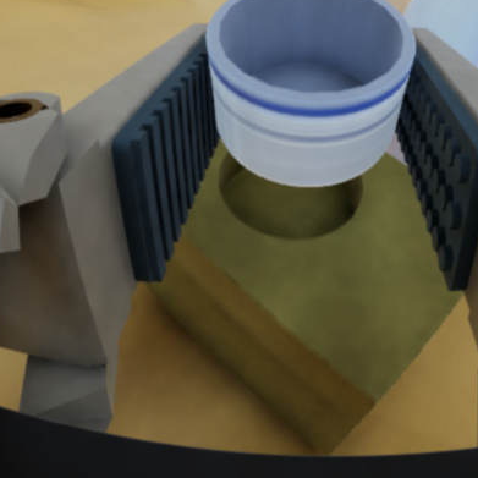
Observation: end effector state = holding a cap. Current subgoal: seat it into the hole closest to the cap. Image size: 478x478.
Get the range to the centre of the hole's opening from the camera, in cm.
13.0 cm
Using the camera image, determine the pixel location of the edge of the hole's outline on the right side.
(362, 189)
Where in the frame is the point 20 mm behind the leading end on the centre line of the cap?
(311, 33)
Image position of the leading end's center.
(305, 120)
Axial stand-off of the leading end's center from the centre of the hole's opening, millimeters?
34 mm
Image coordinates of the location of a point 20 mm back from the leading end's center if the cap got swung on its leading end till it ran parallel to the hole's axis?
(319, 30)
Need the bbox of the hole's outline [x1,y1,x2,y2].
[218, 129, 362, 239]
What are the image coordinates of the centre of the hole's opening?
(291, 179)
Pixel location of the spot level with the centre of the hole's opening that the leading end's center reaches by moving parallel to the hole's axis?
(289, 226)
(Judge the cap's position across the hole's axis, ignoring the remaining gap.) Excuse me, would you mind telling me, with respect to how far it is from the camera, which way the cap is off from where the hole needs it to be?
Too near the camera
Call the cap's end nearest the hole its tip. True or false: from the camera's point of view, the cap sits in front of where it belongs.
True
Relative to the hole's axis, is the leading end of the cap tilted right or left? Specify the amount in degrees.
right, 3°
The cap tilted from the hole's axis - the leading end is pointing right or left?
right
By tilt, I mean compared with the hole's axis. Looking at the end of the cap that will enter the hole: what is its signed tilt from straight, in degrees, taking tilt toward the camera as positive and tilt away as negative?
-4°
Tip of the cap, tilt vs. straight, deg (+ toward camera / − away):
-4°
